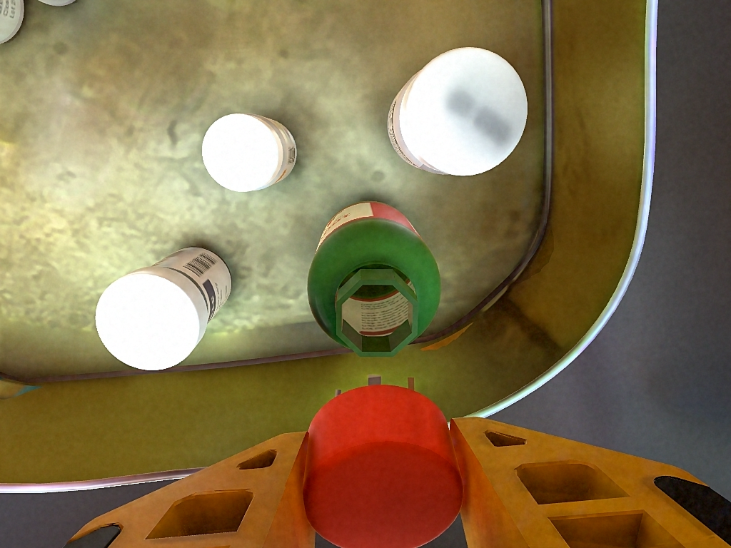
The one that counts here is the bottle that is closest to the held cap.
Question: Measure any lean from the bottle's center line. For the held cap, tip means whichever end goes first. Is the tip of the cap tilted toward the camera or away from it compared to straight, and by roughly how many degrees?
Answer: Toward the camera, 11.9°

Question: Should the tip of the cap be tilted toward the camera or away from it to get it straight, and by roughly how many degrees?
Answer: Away from the camera, 11.9°

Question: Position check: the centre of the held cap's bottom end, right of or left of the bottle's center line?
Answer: Left

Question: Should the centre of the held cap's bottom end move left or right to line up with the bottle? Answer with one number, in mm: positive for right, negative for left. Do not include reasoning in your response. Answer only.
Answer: +2

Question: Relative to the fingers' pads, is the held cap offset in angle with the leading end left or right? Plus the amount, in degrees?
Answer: 0.0 deg

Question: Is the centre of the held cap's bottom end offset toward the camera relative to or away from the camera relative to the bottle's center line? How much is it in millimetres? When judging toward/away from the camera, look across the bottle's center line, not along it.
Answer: Away, 12 mm

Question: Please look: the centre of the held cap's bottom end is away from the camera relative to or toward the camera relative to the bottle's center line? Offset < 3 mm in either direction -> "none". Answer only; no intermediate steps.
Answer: Away

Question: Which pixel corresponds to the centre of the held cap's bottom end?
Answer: (378, 439)

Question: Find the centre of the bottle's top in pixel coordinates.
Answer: (376, 319)

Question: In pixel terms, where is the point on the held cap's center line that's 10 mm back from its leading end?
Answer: (381, 481)

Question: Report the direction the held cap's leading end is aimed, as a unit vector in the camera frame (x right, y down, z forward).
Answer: [-0.04, -0.44, 0.90]

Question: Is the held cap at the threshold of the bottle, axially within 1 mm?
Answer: No

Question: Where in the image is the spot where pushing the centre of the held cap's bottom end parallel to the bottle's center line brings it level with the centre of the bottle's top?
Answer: (372, 364)

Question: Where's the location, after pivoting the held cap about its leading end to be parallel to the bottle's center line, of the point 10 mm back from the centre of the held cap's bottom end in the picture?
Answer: (380, 472)

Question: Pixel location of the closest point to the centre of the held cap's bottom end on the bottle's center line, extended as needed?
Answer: (384, 380)
